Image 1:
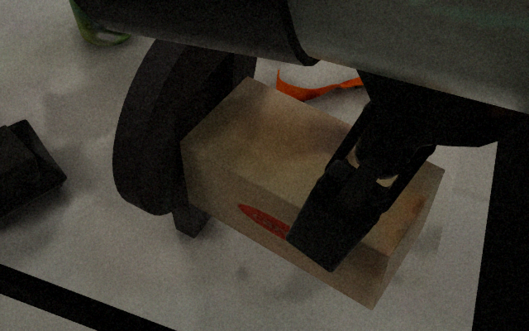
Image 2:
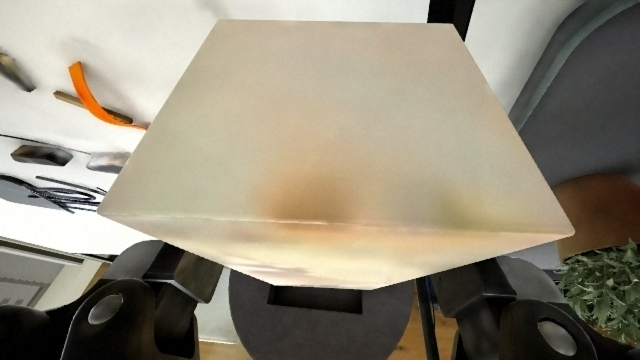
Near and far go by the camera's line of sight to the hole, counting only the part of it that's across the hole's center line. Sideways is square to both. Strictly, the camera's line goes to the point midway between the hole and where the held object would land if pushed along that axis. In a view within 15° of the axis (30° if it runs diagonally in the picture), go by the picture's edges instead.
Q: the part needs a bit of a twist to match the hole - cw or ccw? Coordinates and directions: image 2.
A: cw
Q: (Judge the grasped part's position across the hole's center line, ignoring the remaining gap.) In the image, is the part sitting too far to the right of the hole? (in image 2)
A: Yes
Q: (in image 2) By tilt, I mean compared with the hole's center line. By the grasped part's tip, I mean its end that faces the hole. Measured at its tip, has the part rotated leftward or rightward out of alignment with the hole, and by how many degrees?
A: Leftward, 4.2°
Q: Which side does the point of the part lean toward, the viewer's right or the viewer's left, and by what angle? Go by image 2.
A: The viewer's left, 4.2°
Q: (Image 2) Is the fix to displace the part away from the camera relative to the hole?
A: No
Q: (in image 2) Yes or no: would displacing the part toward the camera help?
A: Yes
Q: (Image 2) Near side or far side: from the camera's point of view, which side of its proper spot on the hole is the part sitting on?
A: Far side
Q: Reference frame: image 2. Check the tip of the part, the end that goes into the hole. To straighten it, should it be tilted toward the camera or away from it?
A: Toward the camera
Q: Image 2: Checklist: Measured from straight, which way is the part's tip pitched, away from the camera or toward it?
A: The tip is pitched 5.9° away from the camera.
